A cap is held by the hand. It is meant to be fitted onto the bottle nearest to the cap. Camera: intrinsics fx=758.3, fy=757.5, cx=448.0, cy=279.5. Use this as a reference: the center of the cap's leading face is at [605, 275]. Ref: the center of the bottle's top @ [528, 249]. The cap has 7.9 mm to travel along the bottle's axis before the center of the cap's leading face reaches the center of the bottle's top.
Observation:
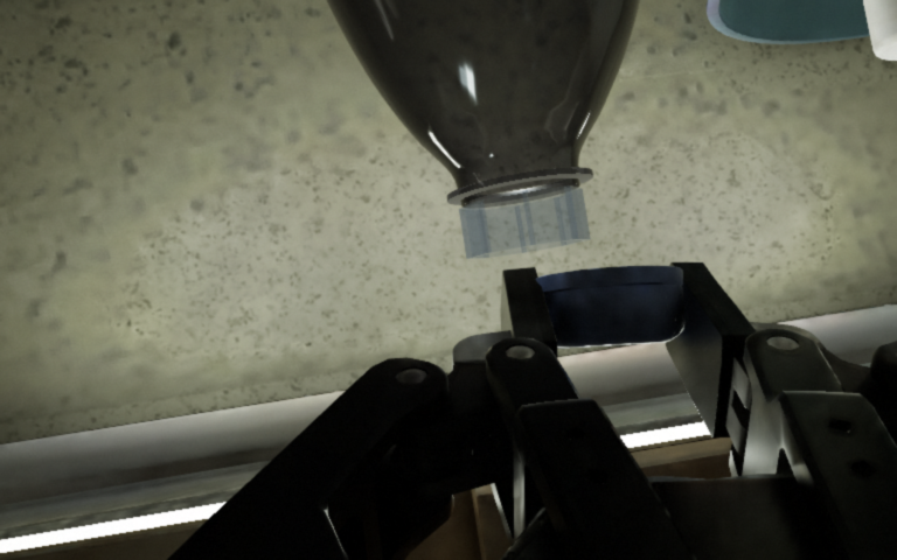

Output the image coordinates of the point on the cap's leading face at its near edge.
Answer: [608, 266]

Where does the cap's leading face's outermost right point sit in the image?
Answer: [682, 269]

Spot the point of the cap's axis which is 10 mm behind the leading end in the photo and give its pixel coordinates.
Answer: [608, 321]

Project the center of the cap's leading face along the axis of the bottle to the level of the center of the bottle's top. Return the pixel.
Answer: [599, 239]

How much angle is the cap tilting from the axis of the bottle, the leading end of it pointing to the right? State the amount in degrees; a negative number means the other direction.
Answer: 4.3

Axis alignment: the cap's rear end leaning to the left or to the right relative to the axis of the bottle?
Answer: left

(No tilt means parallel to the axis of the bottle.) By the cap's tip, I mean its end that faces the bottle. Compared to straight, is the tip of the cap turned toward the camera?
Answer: No

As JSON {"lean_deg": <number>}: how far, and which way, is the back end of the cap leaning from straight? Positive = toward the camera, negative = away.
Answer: {"lean_deg": 5.0}
